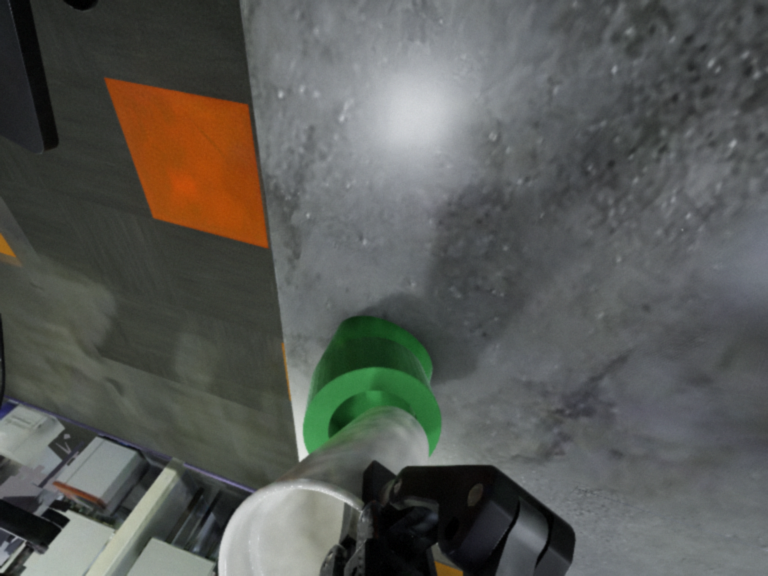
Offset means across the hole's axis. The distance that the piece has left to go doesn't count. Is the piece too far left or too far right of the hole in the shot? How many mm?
Right, 11 mm

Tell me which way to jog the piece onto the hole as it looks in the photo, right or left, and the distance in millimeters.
Left, 11 millimeters

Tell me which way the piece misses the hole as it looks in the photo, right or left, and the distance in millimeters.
Right, 11 millimeters

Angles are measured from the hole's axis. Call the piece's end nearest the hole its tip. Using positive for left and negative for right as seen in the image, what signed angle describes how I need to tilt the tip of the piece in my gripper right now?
17°

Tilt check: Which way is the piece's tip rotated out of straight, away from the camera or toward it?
The tip is rotated 18° away from the camera.

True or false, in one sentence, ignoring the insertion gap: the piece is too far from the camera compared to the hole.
True, it is too far from the camera.
